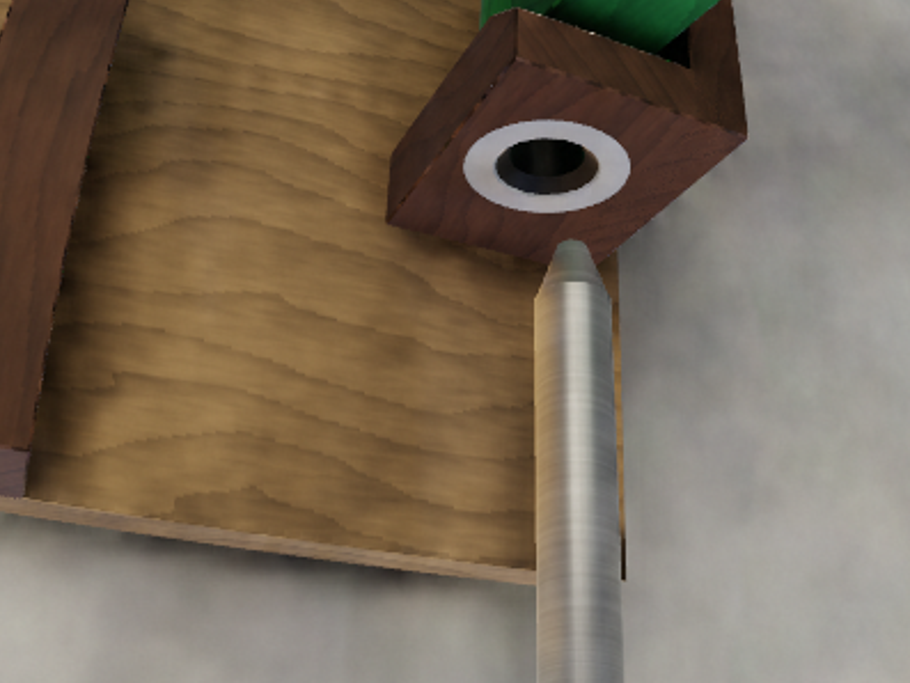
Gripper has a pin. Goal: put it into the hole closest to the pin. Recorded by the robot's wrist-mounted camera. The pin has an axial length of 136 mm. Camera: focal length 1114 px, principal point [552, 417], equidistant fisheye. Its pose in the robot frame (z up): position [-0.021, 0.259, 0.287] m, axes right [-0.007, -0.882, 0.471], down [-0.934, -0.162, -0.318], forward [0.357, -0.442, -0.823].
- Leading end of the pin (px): [571, 246]
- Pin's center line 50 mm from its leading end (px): [580, 656]
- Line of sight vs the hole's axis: 57 degrees
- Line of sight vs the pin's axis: 57 degrees
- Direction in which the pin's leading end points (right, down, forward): [-0.01, -0.91, 0.41]
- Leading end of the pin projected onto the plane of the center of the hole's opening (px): [570, 167]
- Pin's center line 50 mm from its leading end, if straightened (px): [575, 662]
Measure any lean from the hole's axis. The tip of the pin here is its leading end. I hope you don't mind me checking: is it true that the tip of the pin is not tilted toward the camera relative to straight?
Yes
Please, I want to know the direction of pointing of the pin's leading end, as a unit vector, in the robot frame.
[1.00, -0.02, -0.06]
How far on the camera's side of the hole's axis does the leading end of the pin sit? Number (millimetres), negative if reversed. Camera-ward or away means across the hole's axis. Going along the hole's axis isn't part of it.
0.0
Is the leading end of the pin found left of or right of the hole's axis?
Right
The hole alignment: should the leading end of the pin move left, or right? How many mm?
Left, 3.0 mm
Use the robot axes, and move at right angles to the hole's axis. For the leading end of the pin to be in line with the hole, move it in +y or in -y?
+y
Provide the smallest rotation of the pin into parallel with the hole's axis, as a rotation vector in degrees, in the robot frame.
[0, -4, 1]
